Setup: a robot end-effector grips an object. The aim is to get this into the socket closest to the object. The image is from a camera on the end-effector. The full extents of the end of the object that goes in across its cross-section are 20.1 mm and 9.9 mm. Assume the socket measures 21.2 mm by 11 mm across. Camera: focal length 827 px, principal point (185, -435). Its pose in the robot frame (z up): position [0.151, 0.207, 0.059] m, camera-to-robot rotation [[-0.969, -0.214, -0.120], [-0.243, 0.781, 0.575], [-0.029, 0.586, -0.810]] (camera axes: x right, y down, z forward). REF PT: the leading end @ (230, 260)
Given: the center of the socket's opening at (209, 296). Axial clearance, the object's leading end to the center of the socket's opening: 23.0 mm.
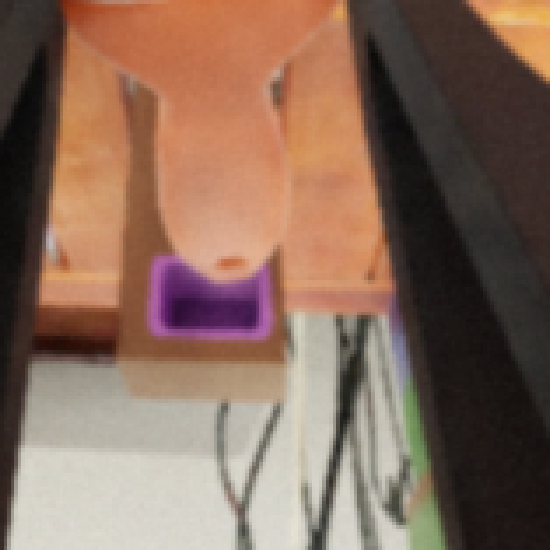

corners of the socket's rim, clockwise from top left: (162, 263), (257, 264), (259, 330), (159, 328)
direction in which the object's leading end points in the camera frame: [0.06, 0.81, 0.58]
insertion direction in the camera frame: [0.06, 0.81, 0.58]
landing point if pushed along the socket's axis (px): (233, 294)
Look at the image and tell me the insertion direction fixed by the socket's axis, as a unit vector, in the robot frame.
[-0.30, 0.95, 0.00]
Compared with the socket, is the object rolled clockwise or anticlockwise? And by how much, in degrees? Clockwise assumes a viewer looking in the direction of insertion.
7° anticlockwise
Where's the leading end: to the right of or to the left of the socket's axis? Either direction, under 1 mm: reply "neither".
right
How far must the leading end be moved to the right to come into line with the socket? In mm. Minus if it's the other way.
-5.2
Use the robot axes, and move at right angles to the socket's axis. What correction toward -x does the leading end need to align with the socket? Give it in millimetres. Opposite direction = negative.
-4.9
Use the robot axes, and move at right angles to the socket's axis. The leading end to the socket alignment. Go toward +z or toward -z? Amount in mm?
0.3 mm +z
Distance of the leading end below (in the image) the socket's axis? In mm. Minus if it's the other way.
-0.2
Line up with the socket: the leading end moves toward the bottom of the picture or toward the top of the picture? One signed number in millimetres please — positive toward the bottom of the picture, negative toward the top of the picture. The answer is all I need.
0.2
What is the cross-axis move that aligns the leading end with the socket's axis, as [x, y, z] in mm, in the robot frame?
[4.9, 1.6, 0.3]
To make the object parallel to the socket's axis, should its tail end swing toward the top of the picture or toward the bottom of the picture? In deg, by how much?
0°
